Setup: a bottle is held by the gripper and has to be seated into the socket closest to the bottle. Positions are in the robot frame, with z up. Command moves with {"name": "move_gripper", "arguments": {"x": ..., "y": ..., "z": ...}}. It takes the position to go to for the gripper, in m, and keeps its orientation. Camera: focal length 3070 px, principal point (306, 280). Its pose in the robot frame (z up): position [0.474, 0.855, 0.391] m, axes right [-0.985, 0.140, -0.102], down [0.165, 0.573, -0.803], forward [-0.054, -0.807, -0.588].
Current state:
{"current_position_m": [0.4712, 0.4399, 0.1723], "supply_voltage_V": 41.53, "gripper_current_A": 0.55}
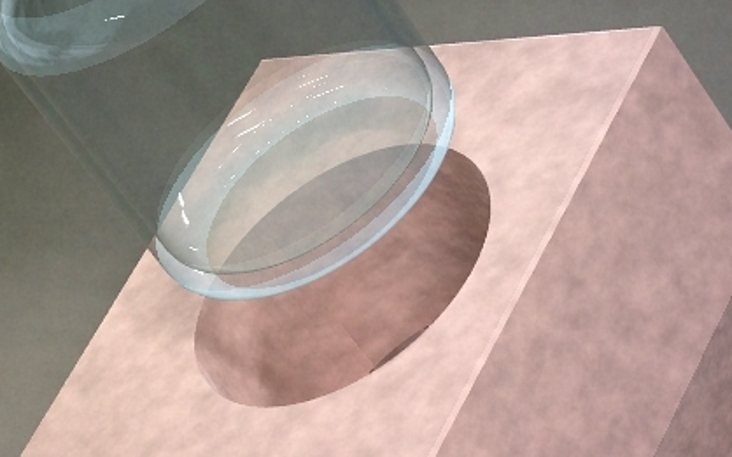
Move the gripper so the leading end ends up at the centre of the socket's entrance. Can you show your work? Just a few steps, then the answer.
Now at [0.4712, 0.4399, 0.1723]
Move by [-0.0011, 0.0054, -0.0129]
x: 0.4712 - 0.0011 = 0.4701
y: 0.4399 + 0.0054 = 0.4453
z: 0.1723 - 0.0129 = 0.1594
Final answer: {"name": "move_gripper", "arguments": {"x": 0.4701, "y": 0.4453, "z": 0.1594}}
